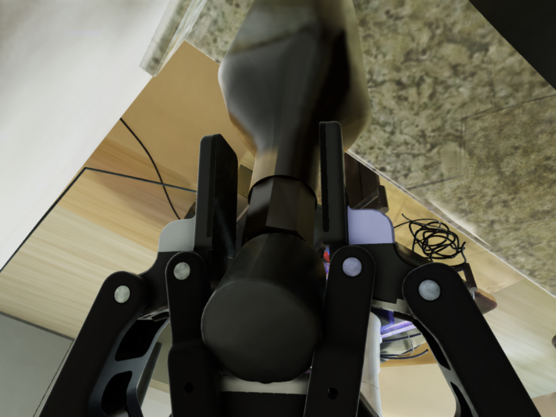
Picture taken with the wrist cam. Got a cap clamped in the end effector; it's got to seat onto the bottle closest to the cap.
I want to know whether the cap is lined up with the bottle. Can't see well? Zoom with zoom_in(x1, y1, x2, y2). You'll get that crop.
zoom_in(190, 190, 410, 410)
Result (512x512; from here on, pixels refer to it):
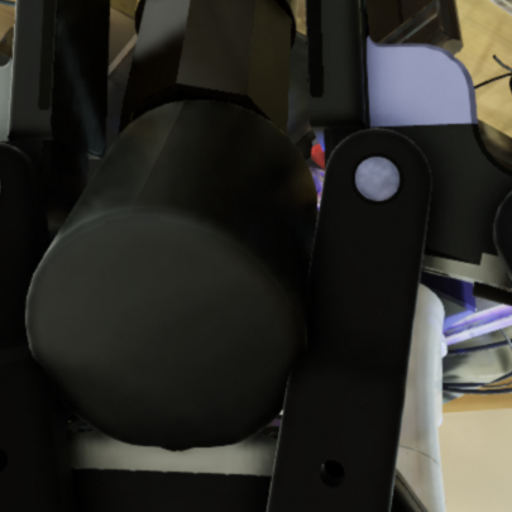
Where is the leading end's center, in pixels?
(208, 196)
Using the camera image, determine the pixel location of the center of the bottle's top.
(199, 144)
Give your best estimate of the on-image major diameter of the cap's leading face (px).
218 px
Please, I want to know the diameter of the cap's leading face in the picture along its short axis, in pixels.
190 px
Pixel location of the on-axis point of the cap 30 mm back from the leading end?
(164, 328)
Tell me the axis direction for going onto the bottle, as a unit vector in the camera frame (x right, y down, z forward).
[0.10, -0.68, 0.73]
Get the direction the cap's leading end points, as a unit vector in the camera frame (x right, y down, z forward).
[0.16, -0.32, 0.93]
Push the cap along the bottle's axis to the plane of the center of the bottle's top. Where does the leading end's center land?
(213, 155)
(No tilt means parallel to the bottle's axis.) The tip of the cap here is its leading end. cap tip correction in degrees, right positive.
-6
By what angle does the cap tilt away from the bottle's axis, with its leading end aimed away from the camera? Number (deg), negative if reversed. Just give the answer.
23
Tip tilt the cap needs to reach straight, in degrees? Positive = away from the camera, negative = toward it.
-23°
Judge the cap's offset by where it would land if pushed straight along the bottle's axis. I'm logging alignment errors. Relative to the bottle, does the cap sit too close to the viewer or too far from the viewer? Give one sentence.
It sits too far from the viewer.
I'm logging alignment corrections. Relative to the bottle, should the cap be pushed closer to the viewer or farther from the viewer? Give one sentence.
It should be pushed closer to the viewer.
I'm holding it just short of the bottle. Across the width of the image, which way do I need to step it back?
To the left.
